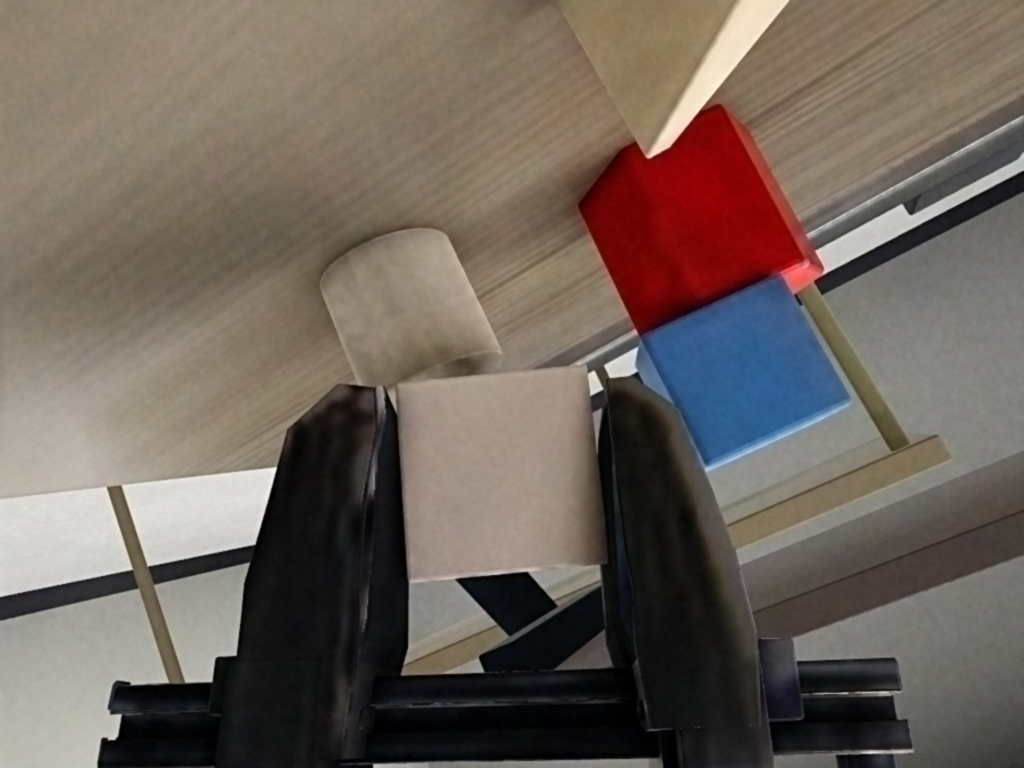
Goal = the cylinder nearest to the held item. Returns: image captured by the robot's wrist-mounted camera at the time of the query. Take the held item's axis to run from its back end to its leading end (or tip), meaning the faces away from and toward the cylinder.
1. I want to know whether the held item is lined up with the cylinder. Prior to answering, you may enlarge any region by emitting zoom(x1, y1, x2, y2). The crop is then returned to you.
zoom(230, 150, 770, 690)
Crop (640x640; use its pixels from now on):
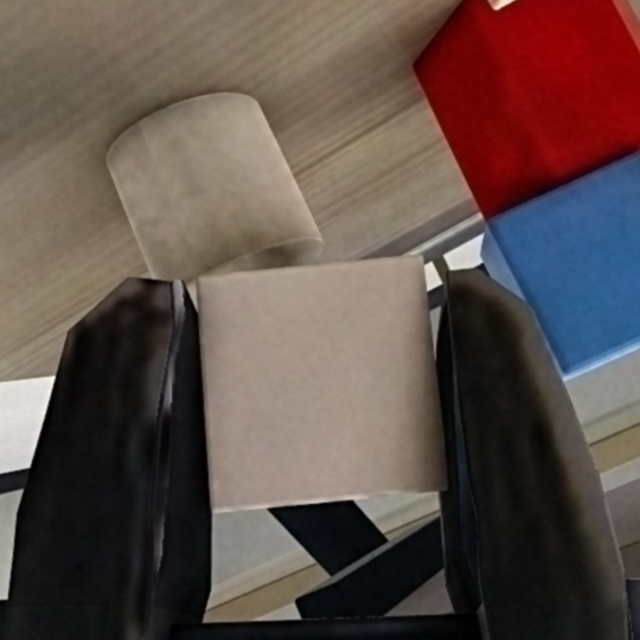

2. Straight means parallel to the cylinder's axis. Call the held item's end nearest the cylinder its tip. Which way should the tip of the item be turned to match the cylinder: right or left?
Left

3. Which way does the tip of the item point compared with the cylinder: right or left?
Right

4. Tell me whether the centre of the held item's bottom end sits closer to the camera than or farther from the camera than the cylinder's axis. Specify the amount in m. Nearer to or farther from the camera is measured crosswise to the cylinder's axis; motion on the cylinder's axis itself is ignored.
closer, 0.0153 m

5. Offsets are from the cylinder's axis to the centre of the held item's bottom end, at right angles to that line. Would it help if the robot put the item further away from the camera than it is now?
Yes

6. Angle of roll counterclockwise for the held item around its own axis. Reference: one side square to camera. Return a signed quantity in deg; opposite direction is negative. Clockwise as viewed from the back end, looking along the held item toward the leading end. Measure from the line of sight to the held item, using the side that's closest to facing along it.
1

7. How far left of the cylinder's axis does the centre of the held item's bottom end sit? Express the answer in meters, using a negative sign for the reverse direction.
-0.0090

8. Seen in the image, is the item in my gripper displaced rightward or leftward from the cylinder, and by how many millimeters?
Rightward, 9.0 mm
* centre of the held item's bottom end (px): [319, 310]
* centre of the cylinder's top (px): [247, 280]
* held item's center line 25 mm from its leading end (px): [334, 471]
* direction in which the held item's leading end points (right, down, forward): [-0.09, -0.97, 0.22]
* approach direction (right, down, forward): [-0.40, -0.89, 0.21]
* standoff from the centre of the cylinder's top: 0.0132 m
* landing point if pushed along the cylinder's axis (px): [286, 237]
